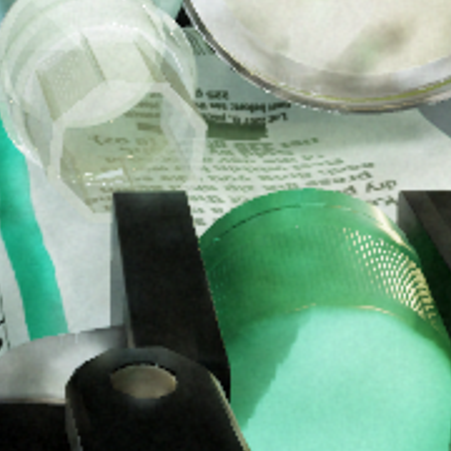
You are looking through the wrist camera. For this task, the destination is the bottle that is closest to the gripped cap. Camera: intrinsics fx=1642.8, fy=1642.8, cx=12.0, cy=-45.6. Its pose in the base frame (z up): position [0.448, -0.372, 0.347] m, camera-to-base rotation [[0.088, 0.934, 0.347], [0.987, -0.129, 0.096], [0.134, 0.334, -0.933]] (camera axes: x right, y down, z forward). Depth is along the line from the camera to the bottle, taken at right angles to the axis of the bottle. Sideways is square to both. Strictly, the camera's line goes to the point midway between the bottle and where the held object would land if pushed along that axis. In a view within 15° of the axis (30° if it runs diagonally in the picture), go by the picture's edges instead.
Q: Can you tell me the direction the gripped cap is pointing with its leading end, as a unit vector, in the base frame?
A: [-0.02, 0.15, -0.99]
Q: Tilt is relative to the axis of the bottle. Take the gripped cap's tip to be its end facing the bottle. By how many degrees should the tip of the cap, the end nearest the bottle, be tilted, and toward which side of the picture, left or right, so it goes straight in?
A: 8° to the left
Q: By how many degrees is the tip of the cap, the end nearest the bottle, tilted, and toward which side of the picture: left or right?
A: 8° to the right
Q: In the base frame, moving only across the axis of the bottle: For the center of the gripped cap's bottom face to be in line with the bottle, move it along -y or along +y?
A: -y
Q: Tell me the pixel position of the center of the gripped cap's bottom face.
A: x=299, y=293
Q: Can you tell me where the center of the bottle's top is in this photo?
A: x=127, y=153
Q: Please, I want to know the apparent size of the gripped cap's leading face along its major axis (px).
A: 245 px
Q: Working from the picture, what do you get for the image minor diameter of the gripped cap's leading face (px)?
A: 206 px
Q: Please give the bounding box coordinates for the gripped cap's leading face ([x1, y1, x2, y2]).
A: [177, 186, 420, 394]
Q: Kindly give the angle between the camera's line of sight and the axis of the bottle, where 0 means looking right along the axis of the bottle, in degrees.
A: 29 degrees
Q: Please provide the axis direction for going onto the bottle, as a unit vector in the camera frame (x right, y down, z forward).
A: [-0.13, -0.33, 0.93]
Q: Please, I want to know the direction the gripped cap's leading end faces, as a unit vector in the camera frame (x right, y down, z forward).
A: [0.01, -0.37, 0.93]
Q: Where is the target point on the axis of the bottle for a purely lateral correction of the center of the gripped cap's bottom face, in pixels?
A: x=198, y=312
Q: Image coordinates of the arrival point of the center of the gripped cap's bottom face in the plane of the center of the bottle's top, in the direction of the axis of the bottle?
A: x=211, y=138
